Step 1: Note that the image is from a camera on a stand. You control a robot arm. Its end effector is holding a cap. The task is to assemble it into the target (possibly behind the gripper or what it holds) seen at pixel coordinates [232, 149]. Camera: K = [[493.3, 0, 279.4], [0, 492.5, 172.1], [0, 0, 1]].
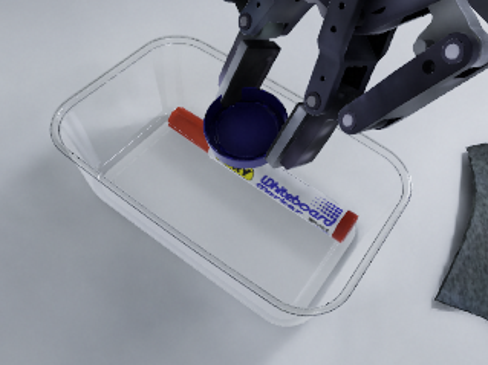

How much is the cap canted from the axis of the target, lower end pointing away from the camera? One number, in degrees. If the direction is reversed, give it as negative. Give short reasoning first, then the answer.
If it were straight, the cap would be seen about 40° from end-on
It's seen about 30° from end-on
Its rear end leans 40 - 30 = 10° nearer to the camera, so its lower end points further from the camera
So: +10
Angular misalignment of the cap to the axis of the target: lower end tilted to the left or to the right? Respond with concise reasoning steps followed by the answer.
Lower end at [247, 132]
10 mm back along its center line: [245, 122]
If it were straight, that would be at [248, 119]
The difference has a component of 2.8 px to the left
At about 2.08 px/mm, that's 2.8 / 2.08 = 1.3 mm
Its rear end leans asin(1.3 / 10) = 7° that way, so its lower end points to the right
So: Right
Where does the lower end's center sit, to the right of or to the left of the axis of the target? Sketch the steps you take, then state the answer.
Lower end at [247, 132], target at [232, 149]
Gap along the axis ≈ 13.5 mm
Pushed straight in, it lands at [245, 148]
Its miss has a component of 12.9 px to the right
Scale that way ≈ 1.93 px/mm
Offset = 12.9 / 1.93 = 6.7 mm
So: Right
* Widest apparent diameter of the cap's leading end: 81 px
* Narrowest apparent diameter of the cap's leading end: 70 px
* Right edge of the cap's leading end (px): [288, 133]
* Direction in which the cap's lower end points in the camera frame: [0.02, 0.42, 0.91]
